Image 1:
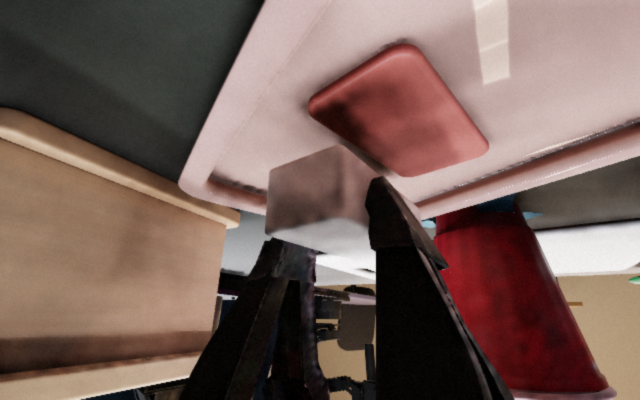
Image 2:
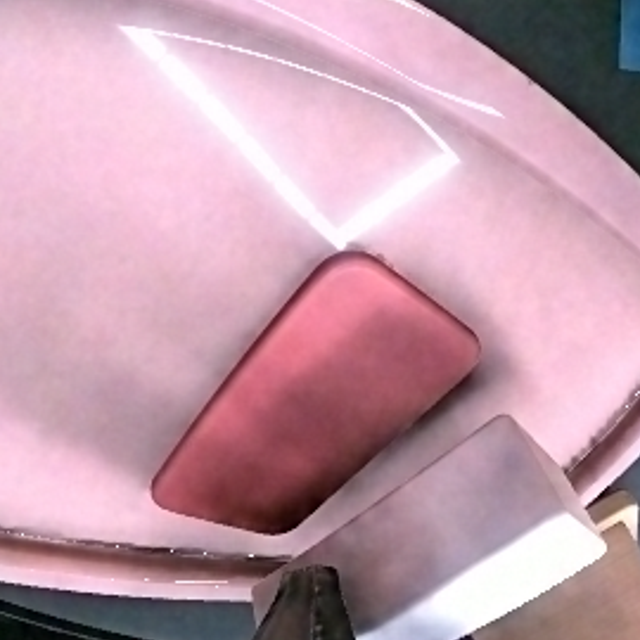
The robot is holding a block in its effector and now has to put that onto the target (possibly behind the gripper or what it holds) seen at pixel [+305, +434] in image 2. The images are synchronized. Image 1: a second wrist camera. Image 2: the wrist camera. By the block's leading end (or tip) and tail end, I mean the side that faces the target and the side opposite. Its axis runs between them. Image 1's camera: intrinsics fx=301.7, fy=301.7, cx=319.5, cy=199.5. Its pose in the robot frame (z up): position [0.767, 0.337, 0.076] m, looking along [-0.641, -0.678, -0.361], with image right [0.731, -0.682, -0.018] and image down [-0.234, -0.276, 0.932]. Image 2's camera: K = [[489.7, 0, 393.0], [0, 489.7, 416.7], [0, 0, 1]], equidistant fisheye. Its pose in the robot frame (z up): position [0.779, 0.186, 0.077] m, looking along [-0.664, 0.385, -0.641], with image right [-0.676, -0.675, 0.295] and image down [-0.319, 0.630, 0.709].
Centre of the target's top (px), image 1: [406, 135]
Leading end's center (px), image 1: [355, 189]
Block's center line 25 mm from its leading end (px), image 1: [357, 248]
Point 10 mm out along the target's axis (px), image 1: [408, 157]
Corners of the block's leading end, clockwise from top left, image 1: [268, 166], [340, 138], [419, 206], [363, 217]
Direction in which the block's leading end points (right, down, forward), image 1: [0.00, -0.93, 0.37]
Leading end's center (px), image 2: [399, 527]
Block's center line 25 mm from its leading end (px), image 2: [435, 627]
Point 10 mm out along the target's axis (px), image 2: [314, 471]
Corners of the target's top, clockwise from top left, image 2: [349, 241], [497, 352], [285, 541], [140, 507]
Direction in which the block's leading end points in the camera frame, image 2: [-0.28, -0.70, 0.66]
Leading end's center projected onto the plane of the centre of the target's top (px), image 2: [378, 469]
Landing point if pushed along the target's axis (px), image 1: [354, 153]

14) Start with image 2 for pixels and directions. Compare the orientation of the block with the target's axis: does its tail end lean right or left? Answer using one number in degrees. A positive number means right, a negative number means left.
-1

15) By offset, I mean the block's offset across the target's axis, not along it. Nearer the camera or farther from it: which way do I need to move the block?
Nearer the camera.

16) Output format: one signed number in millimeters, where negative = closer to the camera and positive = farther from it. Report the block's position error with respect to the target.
20.1

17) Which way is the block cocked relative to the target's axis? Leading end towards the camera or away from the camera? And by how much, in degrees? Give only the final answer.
Away, 1°

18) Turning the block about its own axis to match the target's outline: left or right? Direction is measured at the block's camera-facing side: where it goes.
Left
